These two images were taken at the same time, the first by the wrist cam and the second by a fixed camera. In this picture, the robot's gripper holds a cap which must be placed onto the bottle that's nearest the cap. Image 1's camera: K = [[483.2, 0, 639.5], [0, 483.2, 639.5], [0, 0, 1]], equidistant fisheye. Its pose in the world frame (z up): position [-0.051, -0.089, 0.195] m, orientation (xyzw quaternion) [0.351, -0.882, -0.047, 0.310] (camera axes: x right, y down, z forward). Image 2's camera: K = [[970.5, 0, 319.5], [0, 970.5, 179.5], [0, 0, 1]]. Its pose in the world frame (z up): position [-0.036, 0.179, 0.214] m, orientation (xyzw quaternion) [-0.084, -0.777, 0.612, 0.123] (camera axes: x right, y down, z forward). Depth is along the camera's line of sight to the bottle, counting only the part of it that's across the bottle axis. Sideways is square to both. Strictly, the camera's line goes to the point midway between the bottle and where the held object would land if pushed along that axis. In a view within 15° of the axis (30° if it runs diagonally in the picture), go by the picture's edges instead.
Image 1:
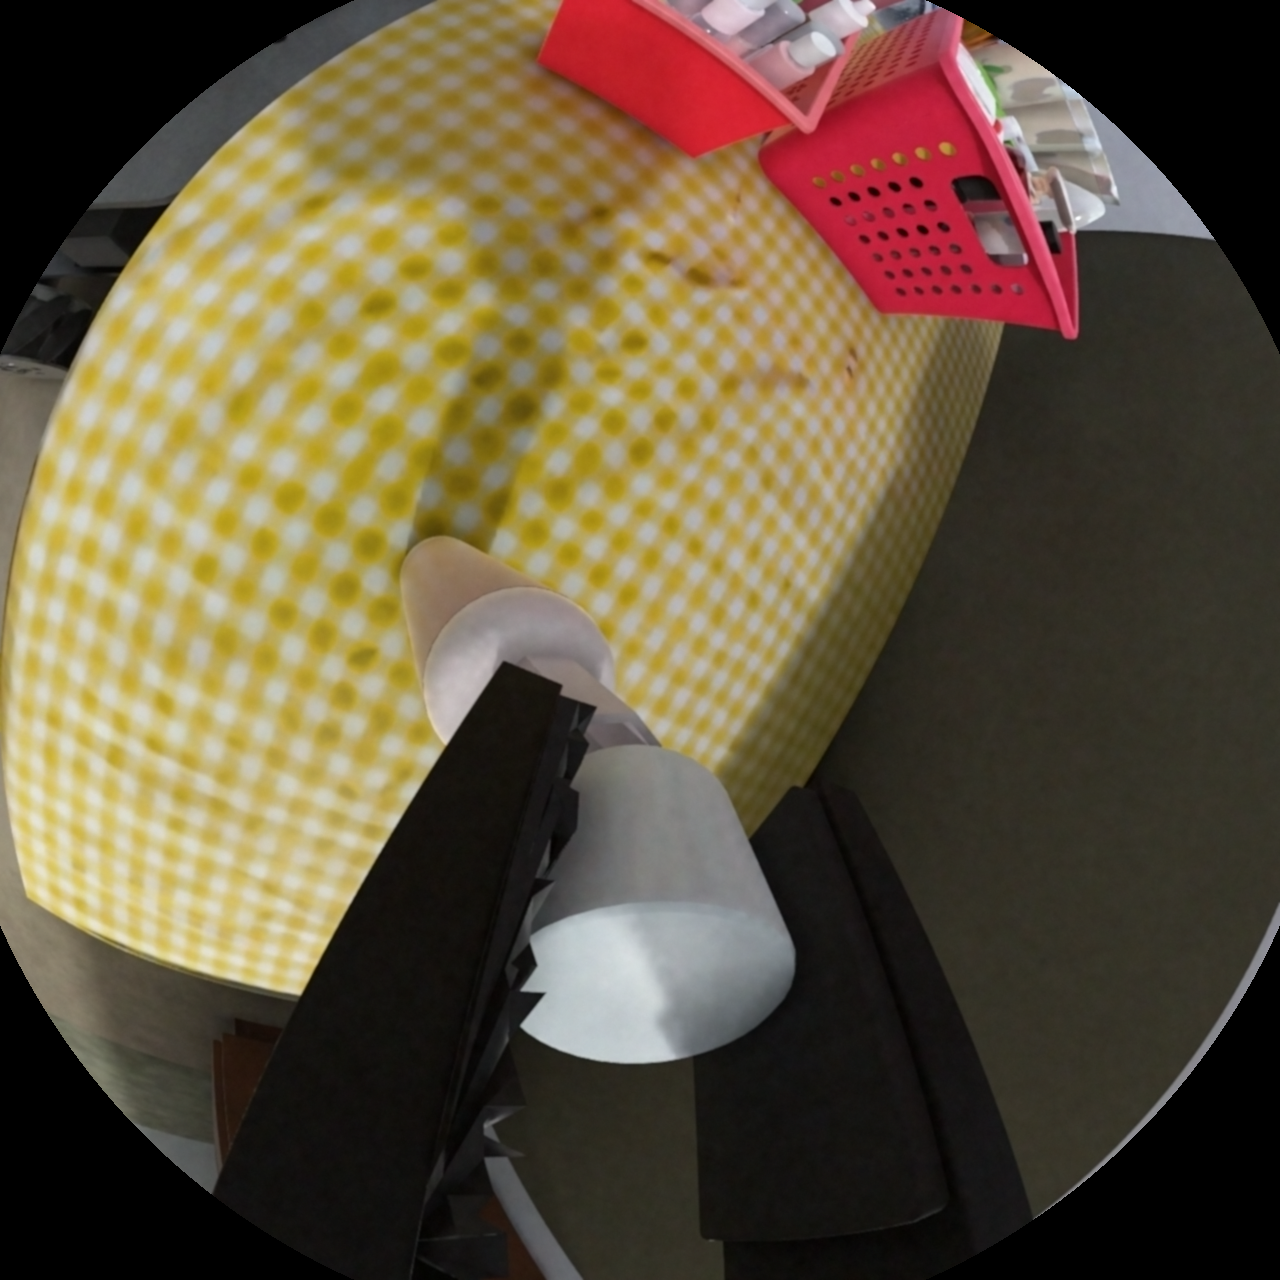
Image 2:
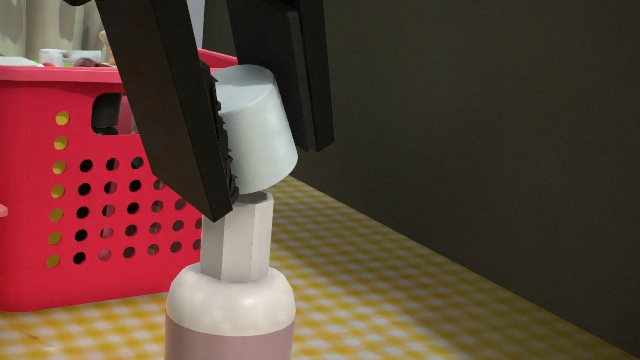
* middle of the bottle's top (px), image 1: [597, 778]
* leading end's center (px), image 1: [633, 833]
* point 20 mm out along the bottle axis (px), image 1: [683, 873]
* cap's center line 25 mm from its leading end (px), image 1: [648, 994]
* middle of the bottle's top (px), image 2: [238, 194]
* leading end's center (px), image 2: [253, 167]
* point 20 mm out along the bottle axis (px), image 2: [243, 124]
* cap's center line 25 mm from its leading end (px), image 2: [228, 90]
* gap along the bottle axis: 8.4 mm
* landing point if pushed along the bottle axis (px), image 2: [251, 196]
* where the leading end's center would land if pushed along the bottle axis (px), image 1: [602, 798]
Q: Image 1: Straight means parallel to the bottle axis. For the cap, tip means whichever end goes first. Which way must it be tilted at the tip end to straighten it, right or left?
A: left
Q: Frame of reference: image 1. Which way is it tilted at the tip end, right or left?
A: right
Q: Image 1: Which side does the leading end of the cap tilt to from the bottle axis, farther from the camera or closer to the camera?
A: farther
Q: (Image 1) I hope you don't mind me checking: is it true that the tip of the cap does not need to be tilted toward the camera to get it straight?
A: No
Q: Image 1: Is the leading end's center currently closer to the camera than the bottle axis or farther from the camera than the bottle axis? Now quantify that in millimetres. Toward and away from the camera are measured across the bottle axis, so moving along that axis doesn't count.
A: farther, 3.5 mm
